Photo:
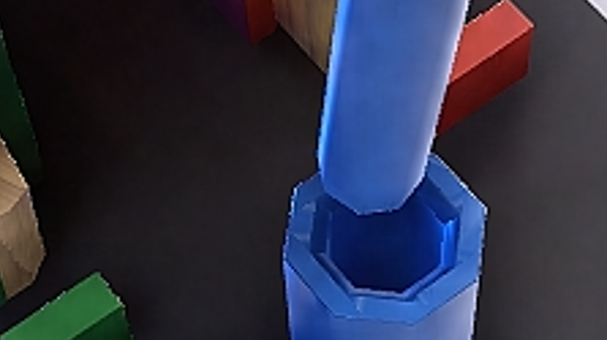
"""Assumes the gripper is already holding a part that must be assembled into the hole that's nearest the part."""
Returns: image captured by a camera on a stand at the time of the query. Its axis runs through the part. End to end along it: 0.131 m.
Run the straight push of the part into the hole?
Not yet. Swing the part's upper end 5 degrees to the left and 4 degrees further from the camera, pivoting on its leading end. Shift the part 1.7 mm to the right and 3.5 mm nearer to the camera. Then push it straight in.

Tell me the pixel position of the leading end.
(367,180)

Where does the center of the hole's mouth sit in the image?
(385,232)

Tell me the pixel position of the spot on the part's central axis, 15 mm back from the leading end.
(382,104)

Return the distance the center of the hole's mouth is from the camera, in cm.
16.8 cm

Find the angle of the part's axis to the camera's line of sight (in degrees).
25

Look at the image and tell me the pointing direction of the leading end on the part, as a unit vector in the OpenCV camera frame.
[-0.07, 0.41, 0.91]

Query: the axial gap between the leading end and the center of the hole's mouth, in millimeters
3.6

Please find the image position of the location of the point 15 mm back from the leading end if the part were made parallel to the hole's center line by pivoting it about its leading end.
(366,94)

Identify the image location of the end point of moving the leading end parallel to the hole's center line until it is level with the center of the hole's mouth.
(367,198)
